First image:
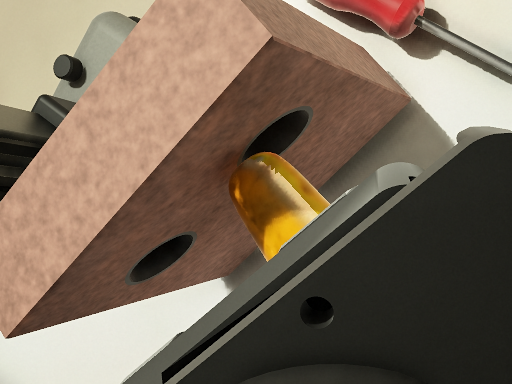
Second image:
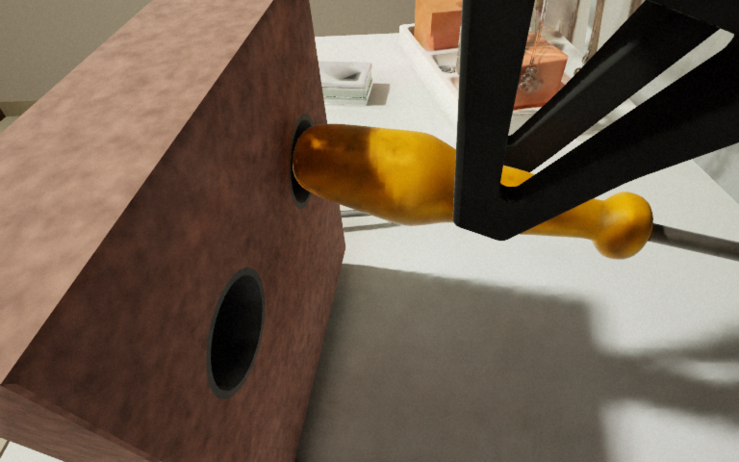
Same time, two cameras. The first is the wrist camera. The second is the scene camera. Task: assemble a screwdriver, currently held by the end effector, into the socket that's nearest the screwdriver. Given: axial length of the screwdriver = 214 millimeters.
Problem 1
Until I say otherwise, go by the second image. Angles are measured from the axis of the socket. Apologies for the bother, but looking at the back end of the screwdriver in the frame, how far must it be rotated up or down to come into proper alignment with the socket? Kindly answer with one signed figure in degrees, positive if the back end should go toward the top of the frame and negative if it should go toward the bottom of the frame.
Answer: +8°
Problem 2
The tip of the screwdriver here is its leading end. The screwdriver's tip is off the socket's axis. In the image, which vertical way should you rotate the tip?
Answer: Down
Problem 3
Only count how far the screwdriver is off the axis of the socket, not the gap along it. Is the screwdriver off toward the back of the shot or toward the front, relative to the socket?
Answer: Toward the front
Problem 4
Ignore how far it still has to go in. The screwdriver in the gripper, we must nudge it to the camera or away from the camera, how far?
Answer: Away from the camera, 13.0 mm.
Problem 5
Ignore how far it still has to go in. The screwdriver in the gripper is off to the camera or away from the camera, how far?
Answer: To the camera, 13.0 mm.
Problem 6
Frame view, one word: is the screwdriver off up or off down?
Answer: up
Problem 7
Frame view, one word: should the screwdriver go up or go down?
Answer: down
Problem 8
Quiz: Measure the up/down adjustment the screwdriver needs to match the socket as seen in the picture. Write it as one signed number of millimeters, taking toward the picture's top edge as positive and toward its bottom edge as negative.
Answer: -2.2 mm
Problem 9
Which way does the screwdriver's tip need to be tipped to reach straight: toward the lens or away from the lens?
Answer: Away from the lens, by 3°.
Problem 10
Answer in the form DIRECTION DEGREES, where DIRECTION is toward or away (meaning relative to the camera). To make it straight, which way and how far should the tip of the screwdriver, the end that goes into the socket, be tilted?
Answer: away 3
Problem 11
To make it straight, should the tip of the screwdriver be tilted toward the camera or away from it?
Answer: The tip should be tilted 3° away from the camera.
